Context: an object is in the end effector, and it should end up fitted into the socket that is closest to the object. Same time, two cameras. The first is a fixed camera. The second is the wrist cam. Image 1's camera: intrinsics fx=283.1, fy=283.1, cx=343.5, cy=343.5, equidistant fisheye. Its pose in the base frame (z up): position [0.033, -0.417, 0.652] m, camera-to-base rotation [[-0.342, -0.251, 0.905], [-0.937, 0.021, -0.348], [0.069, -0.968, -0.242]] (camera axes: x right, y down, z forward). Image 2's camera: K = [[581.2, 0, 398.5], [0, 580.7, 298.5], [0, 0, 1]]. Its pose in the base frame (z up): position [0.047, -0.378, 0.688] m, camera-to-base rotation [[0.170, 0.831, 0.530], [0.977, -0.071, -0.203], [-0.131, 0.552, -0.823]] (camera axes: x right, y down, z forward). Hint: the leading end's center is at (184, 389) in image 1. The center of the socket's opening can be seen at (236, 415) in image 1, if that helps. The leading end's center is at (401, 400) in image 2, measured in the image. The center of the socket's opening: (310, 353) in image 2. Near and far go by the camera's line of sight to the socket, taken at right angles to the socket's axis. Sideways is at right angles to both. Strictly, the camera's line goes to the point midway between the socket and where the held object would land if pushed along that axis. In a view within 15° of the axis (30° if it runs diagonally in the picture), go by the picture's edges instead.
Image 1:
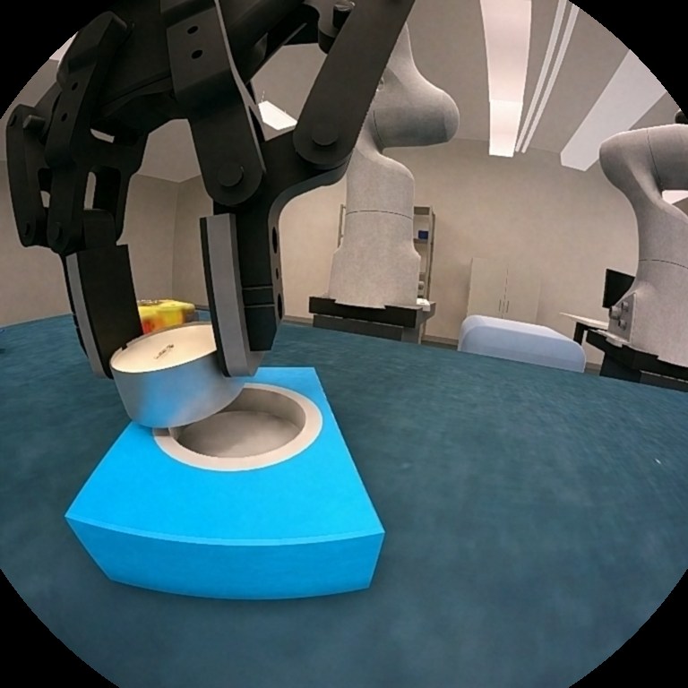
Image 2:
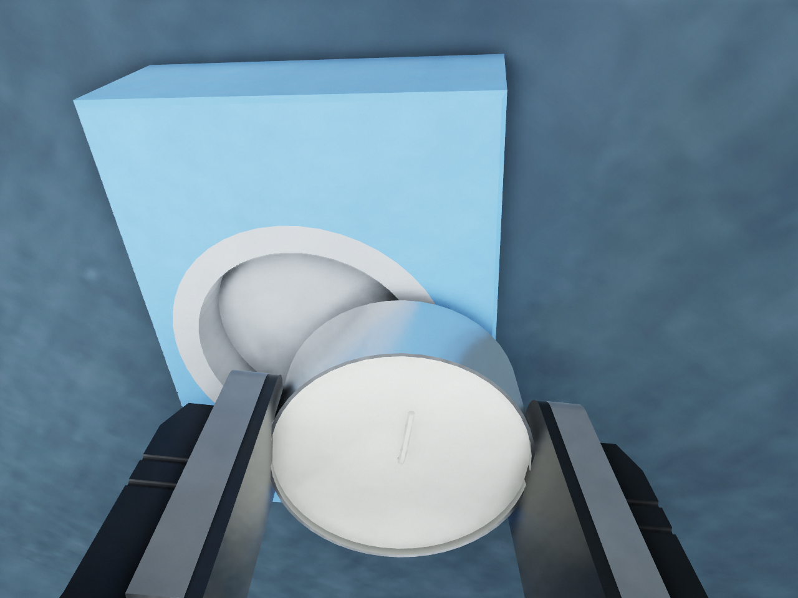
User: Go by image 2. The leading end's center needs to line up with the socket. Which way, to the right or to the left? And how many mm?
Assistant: left, 17 mm

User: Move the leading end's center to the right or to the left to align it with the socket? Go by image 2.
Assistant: left

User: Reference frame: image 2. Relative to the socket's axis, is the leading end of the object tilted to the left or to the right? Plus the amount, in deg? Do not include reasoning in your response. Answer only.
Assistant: left, 5°

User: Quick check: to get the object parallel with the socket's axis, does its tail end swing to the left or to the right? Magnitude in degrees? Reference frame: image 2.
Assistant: left, 5°

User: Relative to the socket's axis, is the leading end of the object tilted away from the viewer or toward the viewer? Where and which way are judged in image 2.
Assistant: away

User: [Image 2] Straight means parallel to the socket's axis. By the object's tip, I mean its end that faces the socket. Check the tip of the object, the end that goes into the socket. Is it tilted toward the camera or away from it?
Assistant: Away from it
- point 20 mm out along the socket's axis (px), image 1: (231, 346)
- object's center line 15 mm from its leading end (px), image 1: (171, 342)
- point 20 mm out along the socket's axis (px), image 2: (274, 441)
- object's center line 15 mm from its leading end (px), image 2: (400, 466)
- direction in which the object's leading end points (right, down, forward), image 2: [0.01, -0.46, 0.89]
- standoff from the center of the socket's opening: 6 mm
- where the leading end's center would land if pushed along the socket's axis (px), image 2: (405, 378)
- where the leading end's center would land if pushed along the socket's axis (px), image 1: (186, 406)

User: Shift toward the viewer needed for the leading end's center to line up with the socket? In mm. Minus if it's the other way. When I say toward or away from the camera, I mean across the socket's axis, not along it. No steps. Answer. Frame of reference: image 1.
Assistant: 9

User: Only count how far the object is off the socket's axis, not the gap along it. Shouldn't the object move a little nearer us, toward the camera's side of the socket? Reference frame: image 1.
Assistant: Yes
